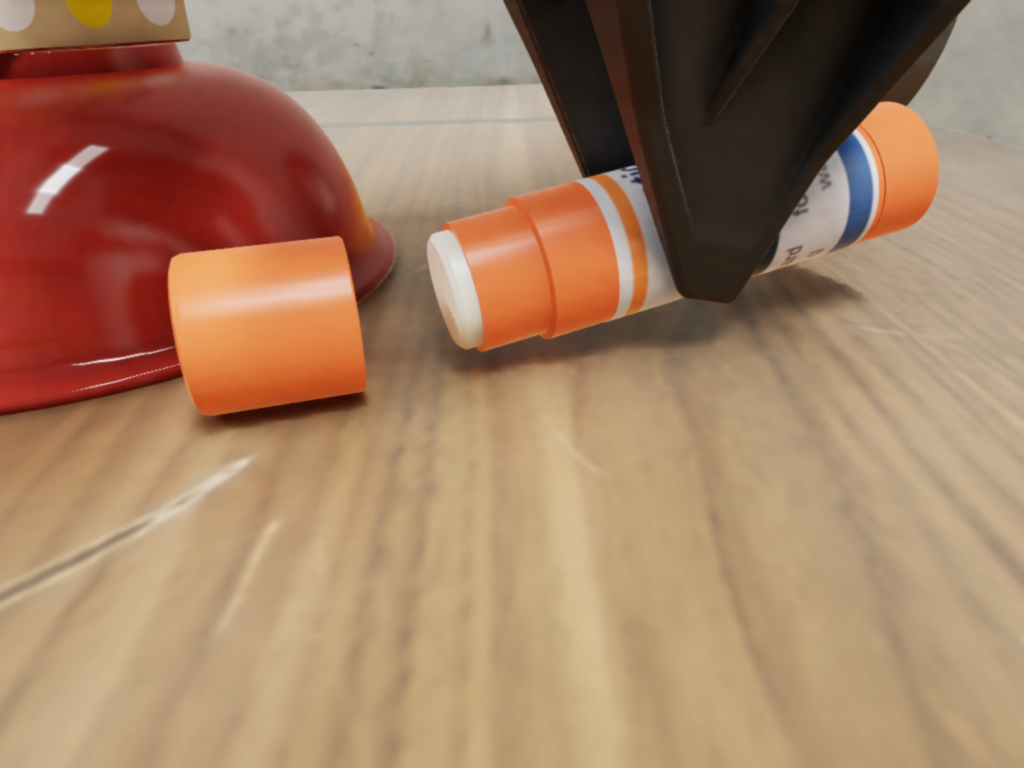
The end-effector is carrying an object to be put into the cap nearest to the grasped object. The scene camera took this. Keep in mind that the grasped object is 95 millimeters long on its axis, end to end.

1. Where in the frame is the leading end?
(443, 293)
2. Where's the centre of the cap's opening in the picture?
(352, 314)
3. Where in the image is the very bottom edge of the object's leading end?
(460, 351)
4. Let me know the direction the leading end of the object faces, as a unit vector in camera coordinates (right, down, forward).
[-0.93, 0.30, -0.21]
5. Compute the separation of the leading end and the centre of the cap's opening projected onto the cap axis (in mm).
16
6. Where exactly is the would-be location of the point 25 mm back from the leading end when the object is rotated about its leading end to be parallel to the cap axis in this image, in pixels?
(576, 276)
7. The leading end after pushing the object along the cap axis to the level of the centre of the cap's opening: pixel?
(350, 306)
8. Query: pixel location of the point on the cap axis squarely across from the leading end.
(446, 302)
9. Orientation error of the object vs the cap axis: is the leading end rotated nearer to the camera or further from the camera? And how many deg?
2° further
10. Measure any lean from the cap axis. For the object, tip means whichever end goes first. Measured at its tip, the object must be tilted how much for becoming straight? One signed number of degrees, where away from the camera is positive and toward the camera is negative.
-2°
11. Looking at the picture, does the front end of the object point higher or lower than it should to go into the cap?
lower
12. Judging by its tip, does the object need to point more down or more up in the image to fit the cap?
up
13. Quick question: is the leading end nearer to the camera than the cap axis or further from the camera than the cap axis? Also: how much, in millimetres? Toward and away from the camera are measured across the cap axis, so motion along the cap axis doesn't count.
Hard to tell from this view: somewhere between 8 mm nearer and 3 mm further. A closer look or another angle would help.
